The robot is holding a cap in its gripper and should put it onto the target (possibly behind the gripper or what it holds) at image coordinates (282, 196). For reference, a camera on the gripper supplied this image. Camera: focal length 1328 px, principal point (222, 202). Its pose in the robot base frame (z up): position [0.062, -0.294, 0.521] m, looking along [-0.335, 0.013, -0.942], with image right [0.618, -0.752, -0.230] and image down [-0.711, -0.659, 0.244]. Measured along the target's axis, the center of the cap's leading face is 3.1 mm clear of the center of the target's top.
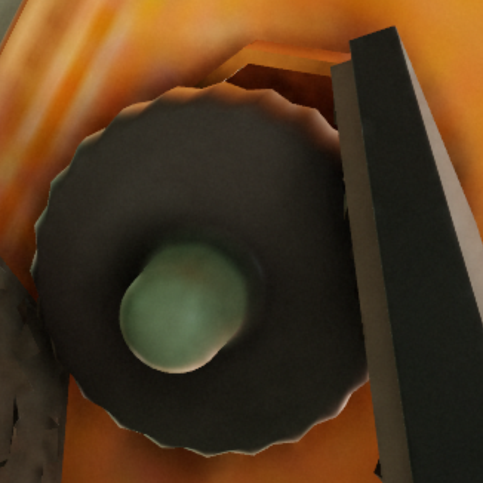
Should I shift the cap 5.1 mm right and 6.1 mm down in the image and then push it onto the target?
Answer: No. That move goes the wrong way. Swing the cap's back end 3° down in the image, pivoting on its leading end. Shift the cap 5.1 mm right and 6.1 mm up in the image. Then slide it straight on.
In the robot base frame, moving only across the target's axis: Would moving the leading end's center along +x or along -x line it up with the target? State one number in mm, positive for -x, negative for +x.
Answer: -8.0
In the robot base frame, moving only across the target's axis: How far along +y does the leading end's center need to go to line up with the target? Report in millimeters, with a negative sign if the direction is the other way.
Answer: -0.1
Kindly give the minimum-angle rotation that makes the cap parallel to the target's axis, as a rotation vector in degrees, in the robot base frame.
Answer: [1, -3, 0]
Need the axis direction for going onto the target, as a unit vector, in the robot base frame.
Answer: [0.00, 0.00, -1.00]
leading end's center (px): (226, 260)
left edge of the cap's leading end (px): (54, 249)
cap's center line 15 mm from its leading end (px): (191, 299)
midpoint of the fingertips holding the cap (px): (187, 219)
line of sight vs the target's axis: 18°
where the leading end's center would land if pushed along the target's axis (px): (232, 251)
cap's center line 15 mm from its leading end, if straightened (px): (187, 307)
